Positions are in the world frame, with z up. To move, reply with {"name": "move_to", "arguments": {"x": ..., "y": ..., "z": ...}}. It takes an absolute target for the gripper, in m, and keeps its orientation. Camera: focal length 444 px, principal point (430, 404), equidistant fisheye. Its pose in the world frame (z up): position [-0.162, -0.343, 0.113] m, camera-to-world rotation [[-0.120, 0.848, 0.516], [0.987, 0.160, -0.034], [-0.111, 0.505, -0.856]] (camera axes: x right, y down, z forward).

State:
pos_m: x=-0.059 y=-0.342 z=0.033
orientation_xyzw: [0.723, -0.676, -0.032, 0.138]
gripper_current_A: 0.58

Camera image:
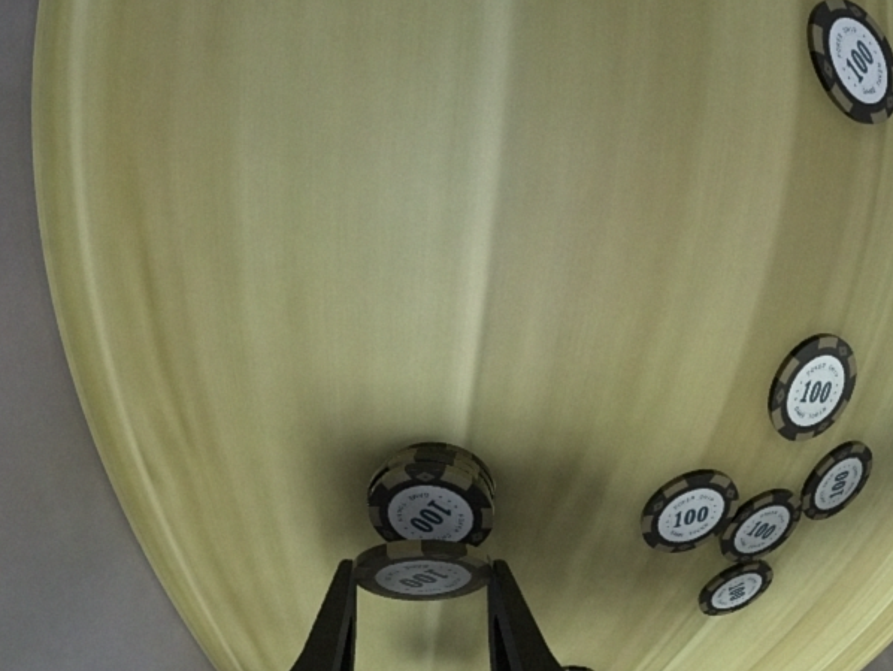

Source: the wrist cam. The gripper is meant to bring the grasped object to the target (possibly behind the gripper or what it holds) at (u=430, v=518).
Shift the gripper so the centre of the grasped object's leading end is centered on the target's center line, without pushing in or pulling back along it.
{"name": "move_to", "arguments": {"x": -0.061, "y": -0.342, "z": 0.033}}
